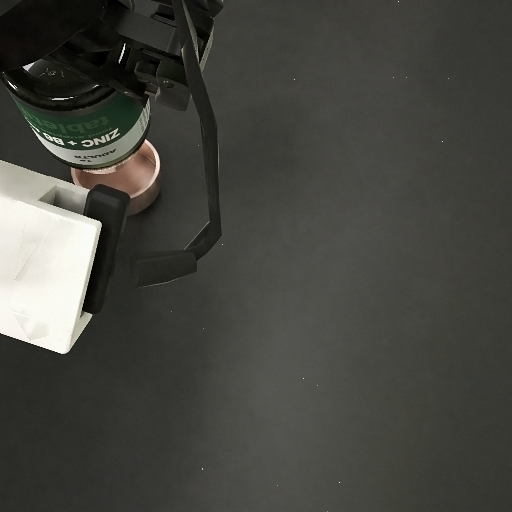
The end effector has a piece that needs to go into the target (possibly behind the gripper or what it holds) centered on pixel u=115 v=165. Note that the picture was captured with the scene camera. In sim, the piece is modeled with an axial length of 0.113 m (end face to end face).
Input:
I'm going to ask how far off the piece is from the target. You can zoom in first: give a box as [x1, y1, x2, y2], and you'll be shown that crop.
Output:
[0, 0, 310, 310]
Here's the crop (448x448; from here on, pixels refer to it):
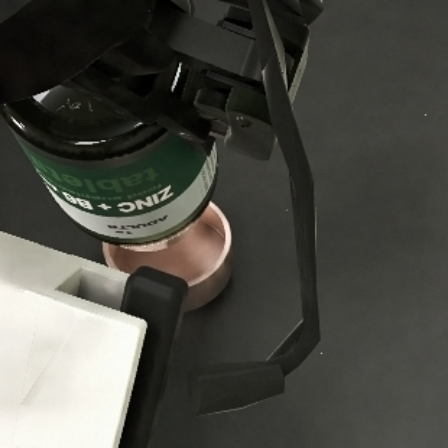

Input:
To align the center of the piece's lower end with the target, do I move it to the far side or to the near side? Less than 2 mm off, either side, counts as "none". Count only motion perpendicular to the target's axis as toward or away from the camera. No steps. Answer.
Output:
Near side

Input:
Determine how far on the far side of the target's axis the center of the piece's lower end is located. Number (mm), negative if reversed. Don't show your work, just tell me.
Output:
+11.8

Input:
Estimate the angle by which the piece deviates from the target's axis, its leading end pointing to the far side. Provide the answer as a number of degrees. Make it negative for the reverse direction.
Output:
+17

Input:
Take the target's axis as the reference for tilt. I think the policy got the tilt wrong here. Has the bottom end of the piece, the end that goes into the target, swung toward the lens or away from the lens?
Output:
away
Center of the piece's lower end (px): (146, 196)
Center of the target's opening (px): (167, 239)
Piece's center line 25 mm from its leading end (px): (136, 172)
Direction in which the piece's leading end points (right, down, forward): [-0.06, 0.21, 0.98]
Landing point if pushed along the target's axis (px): (151, 219)
